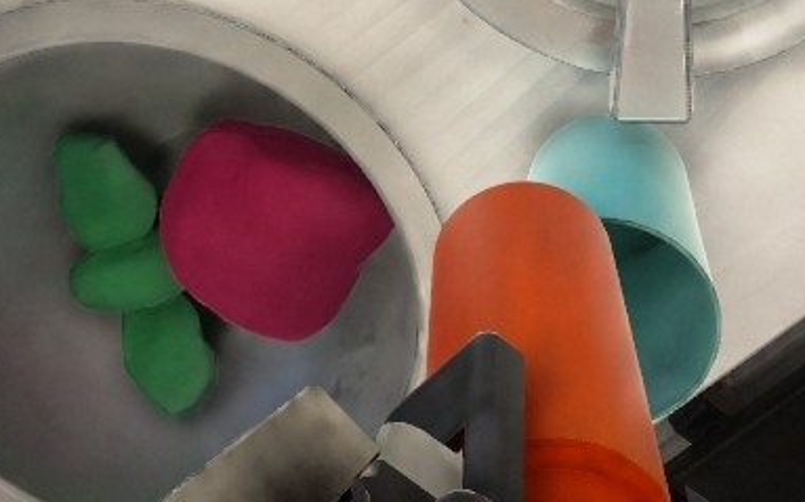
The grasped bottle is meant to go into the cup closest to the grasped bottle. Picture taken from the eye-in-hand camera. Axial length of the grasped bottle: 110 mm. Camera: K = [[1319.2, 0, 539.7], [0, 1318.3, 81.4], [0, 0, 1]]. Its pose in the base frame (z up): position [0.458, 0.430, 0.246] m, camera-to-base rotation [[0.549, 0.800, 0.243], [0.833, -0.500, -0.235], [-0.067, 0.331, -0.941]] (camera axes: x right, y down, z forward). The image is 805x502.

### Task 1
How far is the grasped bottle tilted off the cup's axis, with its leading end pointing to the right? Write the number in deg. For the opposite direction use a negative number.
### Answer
-7

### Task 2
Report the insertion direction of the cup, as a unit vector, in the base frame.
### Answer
[0.00, 0.00, -1.00]

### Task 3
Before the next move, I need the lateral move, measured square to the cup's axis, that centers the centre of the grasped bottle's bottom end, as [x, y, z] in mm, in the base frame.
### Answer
[22.5, 3.0, 0.0]

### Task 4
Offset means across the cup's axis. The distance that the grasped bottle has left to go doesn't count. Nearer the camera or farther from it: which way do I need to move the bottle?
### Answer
Farther from it.

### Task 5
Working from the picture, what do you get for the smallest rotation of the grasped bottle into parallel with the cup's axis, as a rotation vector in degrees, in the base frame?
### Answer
[6, -4, 0]

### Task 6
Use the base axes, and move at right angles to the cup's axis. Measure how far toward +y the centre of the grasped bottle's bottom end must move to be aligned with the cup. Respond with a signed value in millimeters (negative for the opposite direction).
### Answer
3.0

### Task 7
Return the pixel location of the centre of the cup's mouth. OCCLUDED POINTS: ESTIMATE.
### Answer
(600, 327)

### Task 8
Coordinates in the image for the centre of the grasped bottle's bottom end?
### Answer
(522, 260)

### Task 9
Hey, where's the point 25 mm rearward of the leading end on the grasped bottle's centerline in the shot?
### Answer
(528, 327)

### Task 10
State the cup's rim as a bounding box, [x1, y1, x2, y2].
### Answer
[487, 224, 714, 424]

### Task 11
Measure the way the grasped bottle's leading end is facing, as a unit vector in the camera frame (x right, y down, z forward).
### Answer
[-0.05, -0.33, 0.94]

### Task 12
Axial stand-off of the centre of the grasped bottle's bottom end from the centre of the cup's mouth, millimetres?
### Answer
6.0 mm

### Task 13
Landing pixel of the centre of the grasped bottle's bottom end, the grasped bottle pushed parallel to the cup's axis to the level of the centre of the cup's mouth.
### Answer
(524, 246)

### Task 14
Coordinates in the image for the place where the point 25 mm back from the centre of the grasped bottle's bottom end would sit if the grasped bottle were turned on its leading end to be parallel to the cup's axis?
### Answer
(510, 327)
